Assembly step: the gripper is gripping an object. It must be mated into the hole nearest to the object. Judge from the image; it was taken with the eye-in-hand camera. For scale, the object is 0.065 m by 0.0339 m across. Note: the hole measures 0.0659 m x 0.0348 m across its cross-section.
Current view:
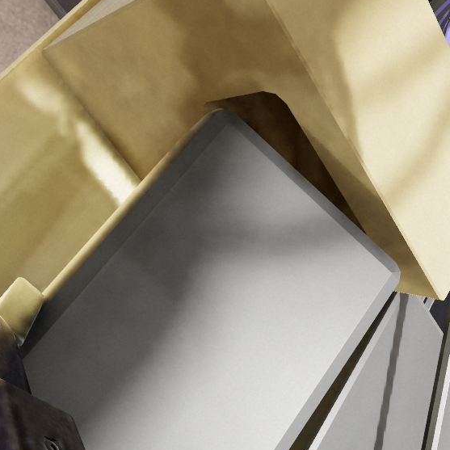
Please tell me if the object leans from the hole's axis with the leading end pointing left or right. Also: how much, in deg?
0°
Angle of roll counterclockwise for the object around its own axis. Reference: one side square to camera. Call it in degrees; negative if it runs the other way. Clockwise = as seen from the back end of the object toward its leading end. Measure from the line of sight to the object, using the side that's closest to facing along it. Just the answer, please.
-15
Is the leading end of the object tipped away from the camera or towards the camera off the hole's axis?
Towards
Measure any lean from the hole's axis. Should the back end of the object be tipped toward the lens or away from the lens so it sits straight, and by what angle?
Toward the lens, 5°
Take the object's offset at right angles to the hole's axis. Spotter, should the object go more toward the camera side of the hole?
No
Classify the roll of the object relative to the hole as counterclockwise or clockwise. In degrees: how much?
21° counterclockwise
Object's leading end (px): (289, 195)
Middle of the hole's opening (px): (288, 182)
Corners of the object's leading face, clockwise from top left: (189, 134), (228, 99), (408, 267), (339, 272)
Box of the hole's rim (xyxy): [195, 88, 384, 264]
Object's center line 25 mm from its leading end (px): (236, 263)
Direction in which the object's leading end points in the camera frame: [0.64, -0.72, 0.29]
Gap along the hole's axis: 11 mm
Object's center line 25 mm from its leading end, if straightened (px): (238, 261)
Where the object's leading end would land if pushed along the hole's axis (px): (309, 169)
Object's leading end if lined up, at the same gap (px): (269, 207)
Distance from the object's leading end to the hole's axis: 13 mm
